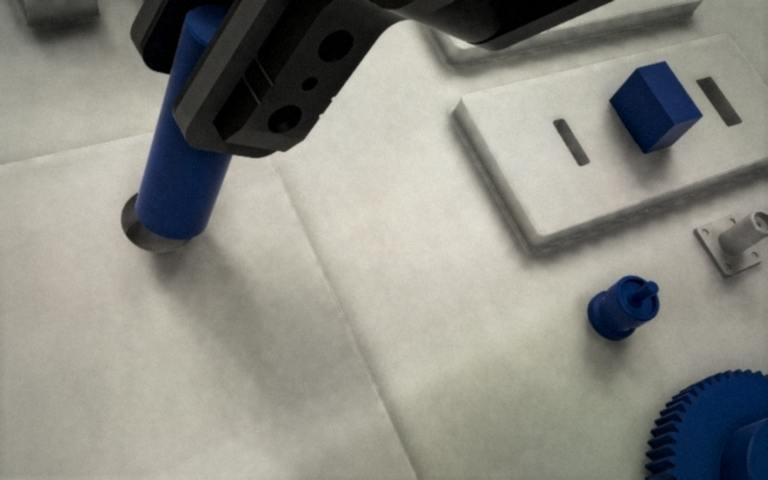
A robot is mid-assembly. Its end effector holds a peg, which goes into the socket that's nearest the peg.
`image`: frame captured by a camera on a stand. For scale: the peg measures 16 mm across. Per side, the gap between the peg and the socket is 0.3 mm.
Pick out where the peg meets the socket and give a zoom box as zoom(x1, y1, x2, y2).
zoom(120, 120, 300, 300)
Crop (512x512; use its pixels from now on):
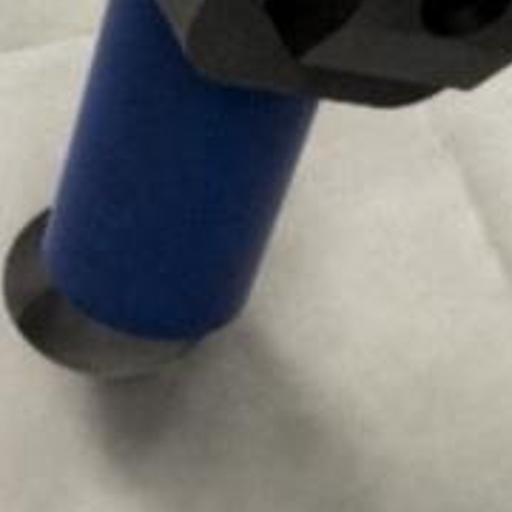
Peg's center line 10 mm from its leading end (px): (176, 176)
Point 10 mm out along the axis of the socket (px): (116, 220)
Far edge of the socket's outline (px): (119, 192)
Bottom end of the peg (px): (148, 267)
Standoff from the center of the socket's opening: 7.3 mm
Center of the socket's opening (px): (113, 282)
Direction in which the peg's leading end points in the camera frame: [-0.39, 0.66, 0.64]
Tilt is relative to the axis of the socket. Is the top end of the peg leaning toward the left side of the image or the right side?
Right side
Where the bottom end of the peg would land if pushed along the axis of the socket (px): (144, 310)
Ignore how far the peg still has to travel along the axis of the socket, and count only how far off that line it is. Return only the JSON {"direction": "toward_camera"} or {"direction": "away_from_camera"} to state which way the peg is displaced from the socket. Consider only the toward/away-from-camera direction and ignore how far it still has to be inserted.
{"direction": "toward_camera"}
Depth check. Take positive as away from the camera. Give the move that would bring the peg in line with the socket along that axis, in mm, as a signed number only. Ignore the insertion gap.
+2.4
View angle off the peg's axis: 45 degrees
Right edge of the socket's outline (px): (220, 289)
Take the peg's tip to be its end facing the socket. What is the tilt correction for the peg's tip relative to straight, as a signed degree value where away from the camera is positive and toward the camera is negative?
+16°
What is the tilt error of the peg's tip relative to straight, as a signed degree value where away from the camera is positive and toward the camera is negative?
-16°
